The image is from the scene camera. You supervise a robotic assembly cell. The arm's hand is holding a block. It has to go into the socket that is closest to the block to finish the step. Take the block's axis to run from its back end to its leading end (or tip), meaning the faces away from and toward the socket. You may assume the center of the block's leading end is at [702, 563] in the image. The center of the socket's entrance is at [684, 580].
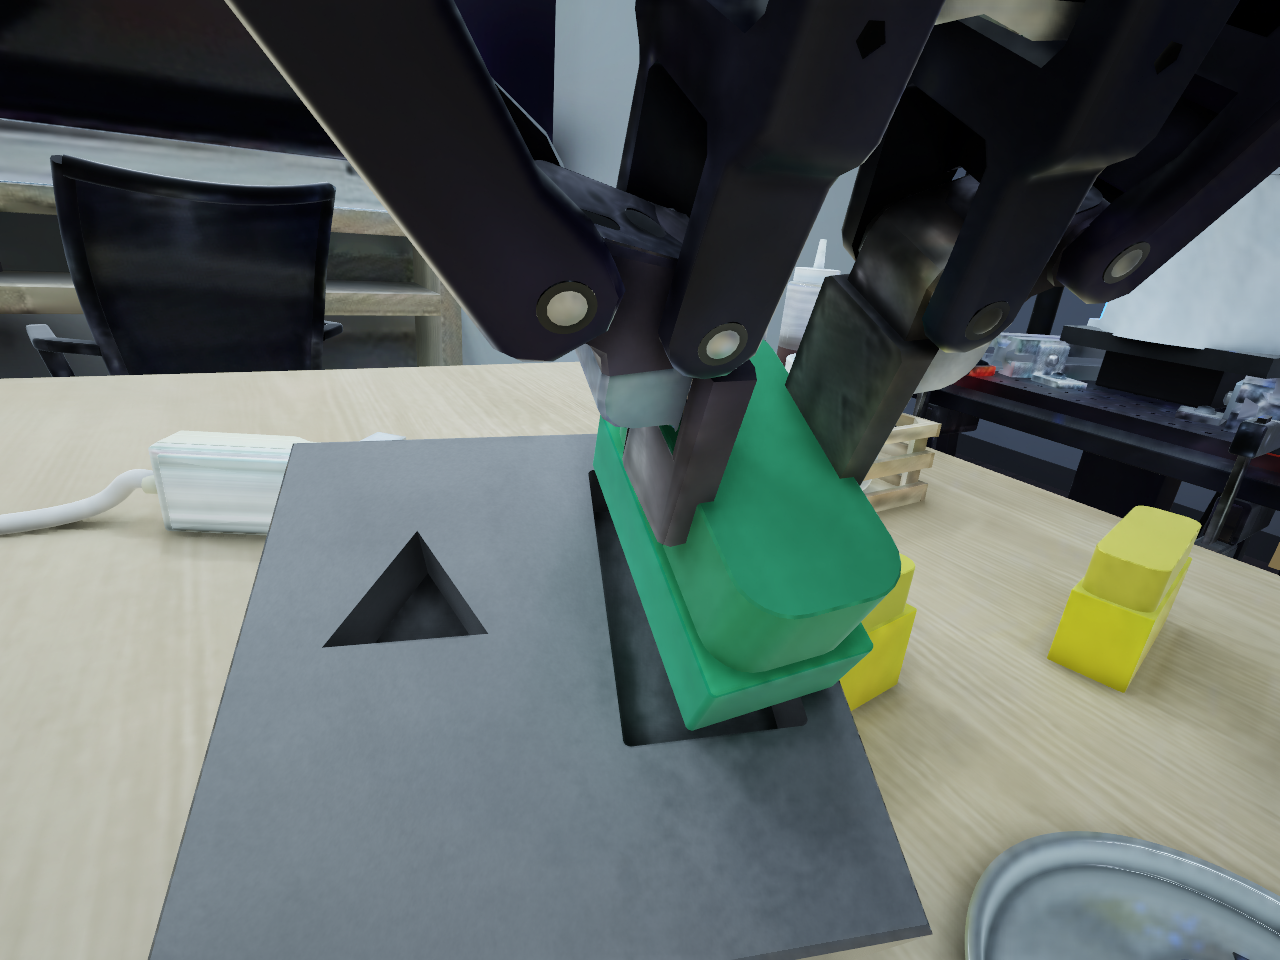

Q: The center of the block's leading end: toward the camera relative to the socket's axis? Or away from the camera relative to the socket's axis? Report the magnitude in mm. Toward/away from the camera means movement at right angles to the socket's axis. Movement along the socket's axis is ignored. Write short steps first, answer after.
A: Leading end at [702, 563], socket at [684, 580]
Gap along the axis ≈ 5.2 mm
Pushed straight in, it lands at [698, 577]
Its miss has a component of 7.7 px away from the camera
Scale that way ≈ 3.82 px/mm
Offset = 7.7 / 3.82 = 2.0 mm
=> away, 2.0 mm
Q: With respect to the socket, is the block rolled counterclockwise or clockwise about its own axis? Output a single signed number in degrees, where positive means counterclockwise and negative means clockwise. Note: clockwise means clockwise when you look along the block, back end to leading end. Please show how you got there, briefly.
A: Across its leading end, its midline runs from [633, 579] to [767, 549]
Matched to the socket, that would run from [630, 567] to [772, 560]
So it's rolled about 10° counterclockwise
=> +10
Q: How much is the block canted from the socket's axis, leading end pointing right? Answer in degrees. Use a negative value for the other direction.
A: -4
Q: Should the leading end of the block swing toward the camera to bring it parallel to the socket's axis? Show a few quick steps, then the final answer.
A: If it were straight, the block would be seen about 36° from end-on
It's seen about 33° from end-on
Its back end leans 36 - 33 = 3° toward the camera, so its leading end points away from the camera
=> yes
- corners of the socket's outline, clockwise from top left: [587, 469], [726, 464], [809, 725], [623, 747]
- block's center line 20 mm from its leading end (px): [726, 510]
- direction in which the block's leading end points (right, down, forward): [-0.15, 0.60, 0.79]
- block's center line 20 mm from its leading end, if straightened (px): [721, 503]
